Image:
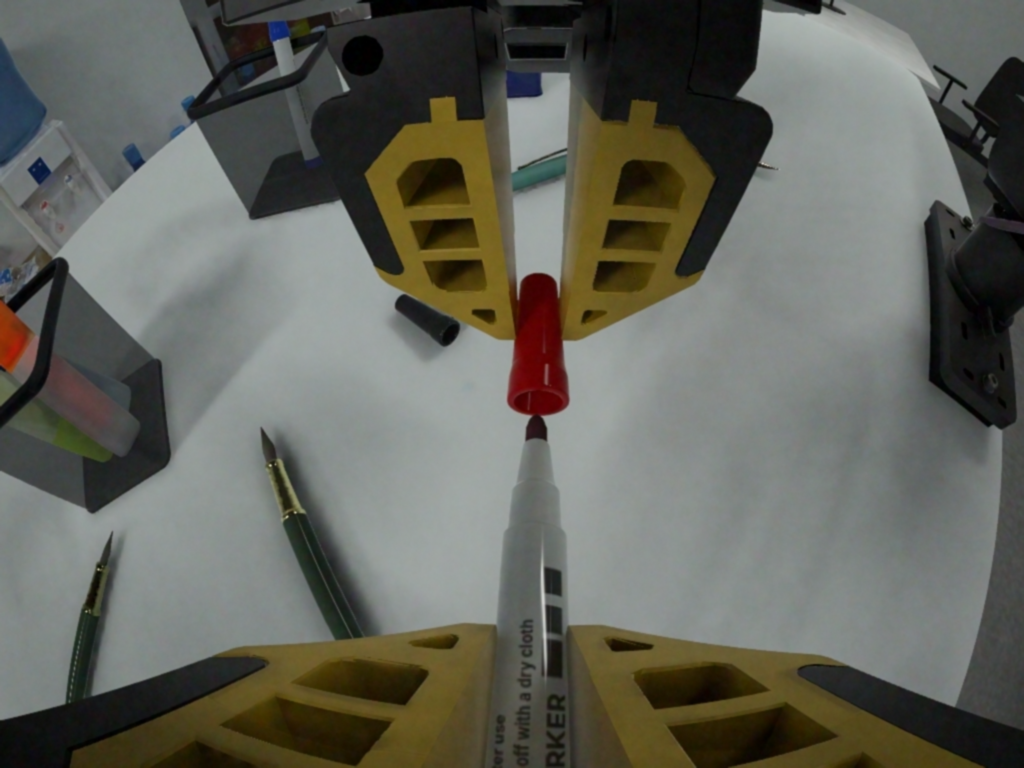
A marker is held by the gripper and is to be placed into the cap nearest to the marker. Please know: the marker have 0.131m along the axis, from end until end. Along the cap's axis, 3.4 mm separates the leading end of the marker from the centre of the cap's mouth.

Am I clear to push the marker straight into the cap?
No. Swing the marker's tail end 16.2° to the far side, pivoting on its leading end. Then guide it straight in.
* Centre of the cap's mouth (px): (538, 402)
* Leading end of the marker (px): (536, 415)
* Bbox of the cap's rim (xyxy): [514, 391, 562, 413]
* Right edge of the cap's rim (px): (562, 403)
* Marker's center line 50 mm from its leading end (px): (531, 652)
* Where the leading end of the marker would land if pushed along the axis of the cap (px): (536, 401)
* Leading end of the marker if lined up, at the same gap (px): (538, 416)
